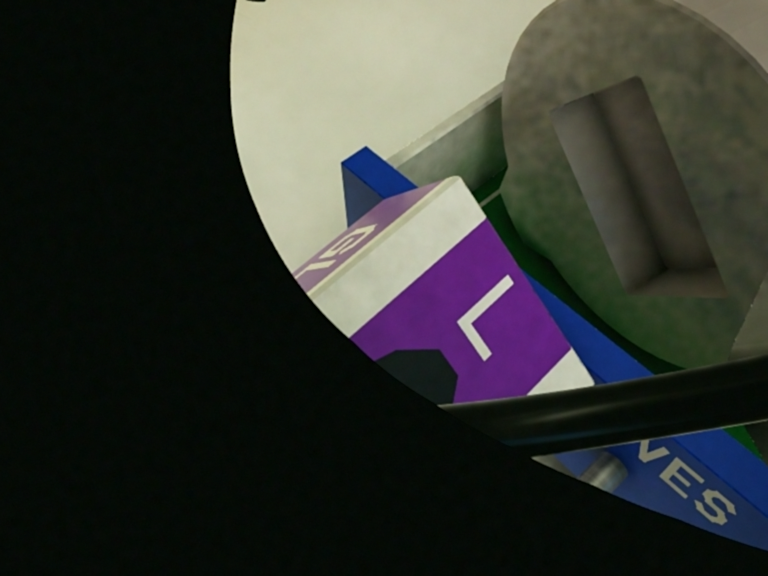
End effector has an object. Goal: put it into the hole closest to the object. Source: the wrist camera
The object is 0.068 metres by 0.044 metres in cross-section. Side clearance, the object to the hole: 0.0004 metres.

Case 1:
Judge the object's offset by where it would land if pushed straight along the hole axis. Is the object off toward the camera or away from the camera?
toward the camera
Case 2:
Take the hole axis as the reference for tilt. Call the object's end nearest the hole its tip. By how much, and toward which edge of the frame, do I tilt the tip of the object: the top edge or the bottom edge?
10.6° toward the bottom edge
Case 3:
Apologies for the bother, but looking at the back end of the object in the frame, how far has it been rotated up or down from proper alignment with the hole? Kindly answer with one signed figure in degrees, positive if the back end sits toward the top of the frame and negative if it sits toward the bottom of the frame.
-10.6°
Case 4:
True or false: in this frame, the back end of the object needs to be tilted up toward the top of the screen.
True
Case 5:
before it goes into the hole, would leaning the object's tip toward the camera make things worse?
no
